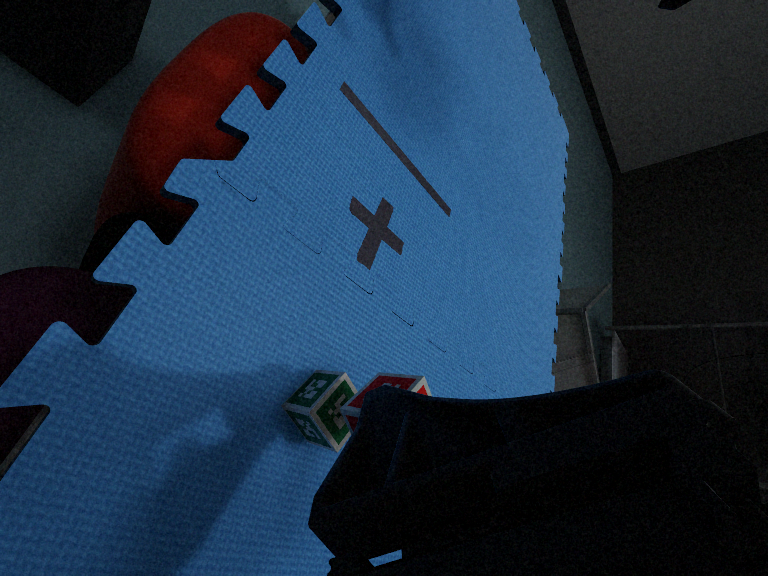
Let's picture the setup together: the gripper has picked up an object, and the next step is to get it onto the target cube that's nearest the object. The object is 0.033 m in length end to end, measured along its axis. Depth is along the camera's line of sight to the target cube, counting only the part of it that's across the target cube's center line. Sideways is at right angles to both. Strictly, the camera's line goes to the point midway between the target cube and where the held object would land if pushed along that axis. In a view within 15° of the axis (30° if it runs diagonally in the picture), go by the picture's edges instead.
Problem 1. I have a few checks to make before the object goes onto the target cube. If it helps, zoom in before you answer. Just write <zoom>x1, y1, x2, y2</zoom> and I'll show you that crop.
<zoom>270, 350, 420, 500</zoom>
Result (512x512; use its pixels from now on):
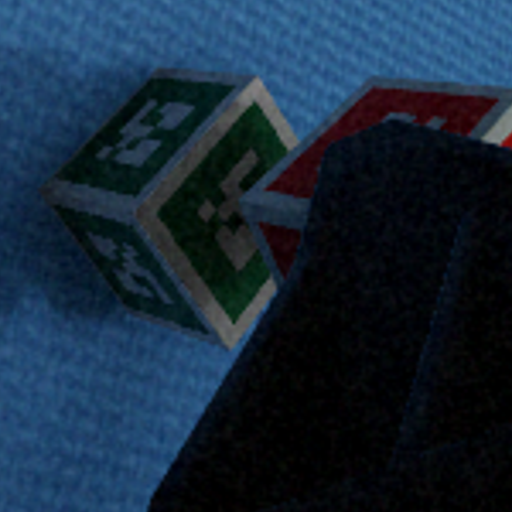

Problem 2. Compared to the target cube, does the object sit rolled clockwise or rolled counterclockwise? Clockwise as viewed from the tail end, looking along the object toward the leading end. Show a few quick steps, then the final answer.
Across its leading end, its midline runs from (276, 290) to (404, 156)
Matched to the target cube, that would run from (283, 303) to (399, 145)
So it's rolled about 9° clockwise
Answer: clockwise

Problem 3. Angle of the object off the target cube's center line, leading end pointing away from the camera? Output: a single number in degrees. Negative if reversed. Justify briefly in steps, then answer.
If it were straight, the object would be seen about 45° from end-on
It's seen about 45° from end-on
Its tail end leans 45 - 45 = 0°
Answer: 0

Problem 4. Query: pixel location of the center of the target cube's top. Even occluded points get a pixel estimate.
(244, 209)

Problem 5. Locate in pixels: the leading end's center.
(344, 219)

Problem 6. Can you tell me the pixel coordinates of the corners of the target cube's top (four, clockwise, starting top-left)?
(258, 73), (340, 205), (231, 353), (132, 214)

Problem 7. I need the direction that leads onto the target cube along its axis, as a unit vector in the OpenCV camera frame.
[-0.72, 0.12, 0.69]

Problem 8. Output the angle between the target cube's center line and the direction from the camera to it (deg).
40 deg

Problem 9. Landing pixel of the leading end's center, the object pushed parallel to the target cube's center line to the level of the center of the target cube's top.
(245, 199)

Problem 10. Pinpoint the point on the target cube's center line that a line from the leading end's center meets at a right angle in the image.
(344, 231)
